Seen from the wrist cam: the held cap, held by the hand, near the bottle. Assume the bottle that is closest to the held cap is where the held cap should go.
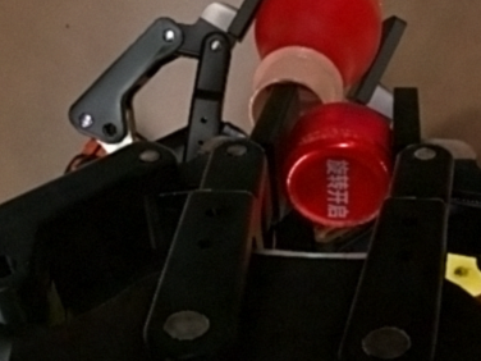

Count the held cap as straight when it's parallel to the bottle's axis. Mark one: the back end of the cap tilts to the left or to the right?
right
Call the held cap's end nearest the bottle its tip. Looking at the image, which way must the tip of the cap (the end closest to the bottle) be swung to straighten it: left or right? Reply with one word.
right
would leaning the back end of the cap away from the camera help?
no
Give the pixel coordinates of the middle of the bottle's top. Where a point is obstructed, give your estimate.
(288, 115)
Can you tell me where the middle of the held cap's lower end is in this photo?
(342, 145)
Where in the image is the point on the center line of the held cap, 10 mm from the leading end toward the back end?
(340, 167)
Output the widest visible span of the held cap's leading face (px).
106
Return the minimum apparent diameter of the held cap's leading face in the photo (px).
86
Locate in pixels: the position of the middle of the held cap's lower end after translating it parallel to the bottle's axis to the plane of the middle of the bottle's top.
(346, 123)
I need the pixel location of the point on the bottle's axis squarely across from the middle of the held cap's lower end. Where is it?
(280, 136)
